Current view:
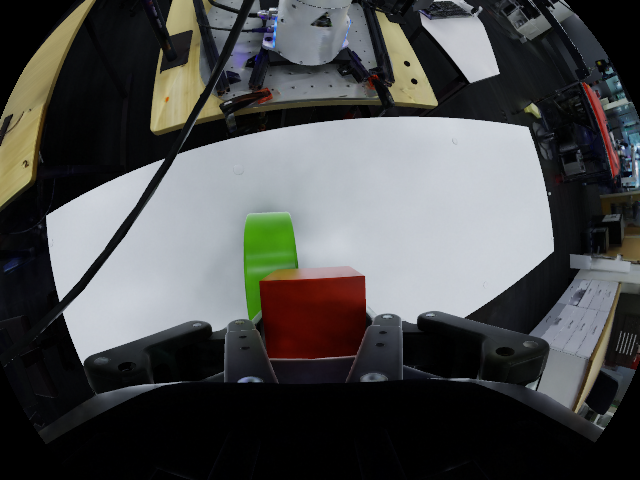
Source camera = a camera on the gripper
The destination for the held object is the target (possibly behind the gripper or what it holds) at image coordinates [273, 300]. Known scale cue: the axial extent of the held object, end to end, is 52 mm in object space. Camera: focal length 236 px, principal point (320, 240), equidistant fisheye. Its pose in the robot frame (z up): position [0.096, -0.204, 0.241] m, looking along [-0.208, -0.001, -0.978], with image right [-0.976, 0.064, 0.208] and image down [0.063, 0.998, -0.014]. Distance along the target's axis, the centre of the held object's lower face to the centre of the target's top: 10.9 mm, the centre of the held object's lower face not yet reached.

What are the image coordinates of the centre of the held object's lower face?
(314, 303)
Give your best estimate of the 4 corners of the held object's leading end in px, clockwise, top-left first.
(276, 269), (349, 265), (351, 334), (281, 337)
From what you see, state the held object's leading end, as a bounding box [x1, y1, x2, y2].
[276, 265, 351, 337]
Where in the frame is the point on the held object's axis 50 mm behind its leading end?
(314, 328)
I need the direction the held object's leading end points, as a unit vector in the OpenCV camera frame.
[-0.02, 0.02, 1.00]
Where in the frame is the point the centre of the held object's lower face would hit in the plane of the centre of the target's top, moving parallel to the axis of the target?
(311, 299)
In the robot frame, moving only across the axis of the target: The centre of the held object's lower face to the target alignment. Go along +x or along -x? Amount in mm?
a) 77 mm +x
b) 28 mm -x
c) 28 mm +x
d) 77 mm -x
c
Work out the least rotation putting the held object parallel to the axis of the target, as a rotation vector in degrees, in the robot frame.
[-1, -11, 0]
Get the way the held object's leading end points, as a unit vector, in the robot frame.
[-0.19, 0.02, -0.98]
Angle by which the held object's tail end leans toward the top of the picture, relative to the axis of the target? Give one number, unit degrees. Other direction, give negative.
0
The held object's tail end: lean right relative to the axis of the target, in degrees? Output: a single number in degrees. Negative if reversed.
-11
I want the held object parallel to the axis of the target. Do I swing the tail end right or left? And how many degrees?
right, 11°
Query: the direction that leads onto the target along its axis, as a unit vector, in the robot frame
[0.00, 0.00, -1.00]
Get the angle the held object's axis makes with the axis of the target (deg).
11°
